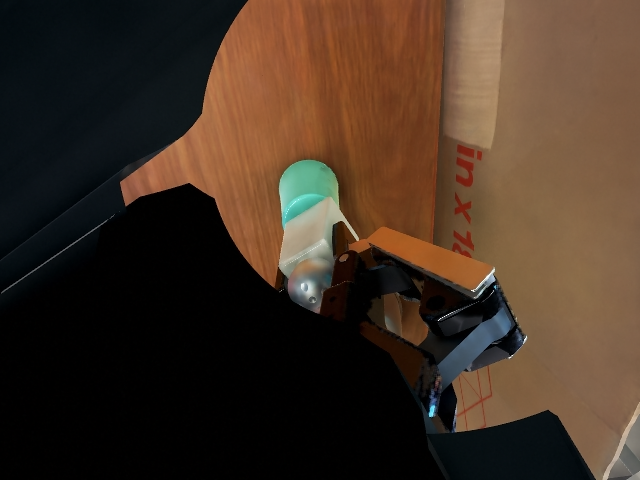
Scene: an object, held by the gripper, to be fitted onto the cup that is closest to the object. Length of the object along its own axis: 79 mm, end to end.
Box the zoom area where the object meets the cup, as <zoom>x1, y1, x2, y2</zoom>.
<zoom>250, 190, 440, 380</zoom>
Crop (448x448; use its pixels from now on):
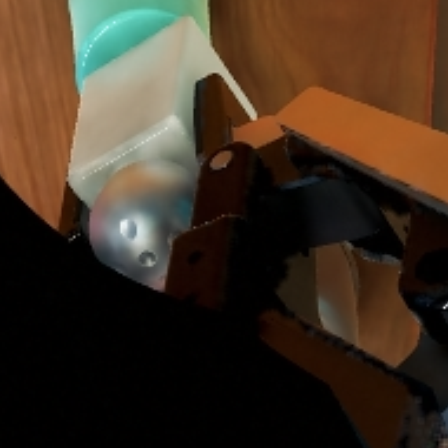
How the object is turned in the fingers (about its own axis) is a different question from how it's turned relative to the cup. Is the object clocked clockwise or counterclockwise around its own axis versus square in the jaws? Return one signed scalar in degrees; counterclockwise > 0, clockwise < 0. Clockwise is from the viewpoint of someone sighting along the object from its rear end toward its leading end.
1
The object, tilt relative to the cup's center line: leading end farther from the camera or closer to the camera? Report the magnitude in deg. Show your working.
If it were straight, the object would be seen about 26° from end-on
It's seen about 23° from end-on
Its rear end leans 26 - 23 = 3° closer to the camera, so its leading end points farther from the camera
Answer: Farther, 3 degrees
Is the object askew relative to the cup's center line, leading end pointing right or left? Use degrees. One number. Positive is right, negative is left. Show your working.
Leading end at [170, 96]
50 mm back along its center line: [158, 184]
If it were straight, that would be at [184, 194]
The difference has a component of 25.5 px left
At about 4.5 px/mm, that's 25.5 / 4.5 = 5.7 mm
Its rear end leans asin(5.7 / 50) = 7° that way, so its leading end points right
Answer: 7
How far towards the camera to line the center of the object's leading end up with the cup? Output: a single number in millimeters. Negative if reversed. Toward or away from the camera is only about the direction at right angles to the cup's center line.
4.6
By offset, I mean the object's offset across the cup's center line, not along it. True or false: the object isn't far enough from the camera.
False
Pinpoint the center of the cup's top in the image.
[145, 76]
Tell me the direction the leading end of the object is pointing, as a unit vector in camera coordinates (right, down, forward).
[0.06, -0.41, 0.91]
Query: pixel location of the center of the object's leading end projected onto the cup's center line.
[145, 84]
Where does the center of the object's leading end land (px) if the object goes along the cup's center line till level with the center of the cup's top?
[169, 88]
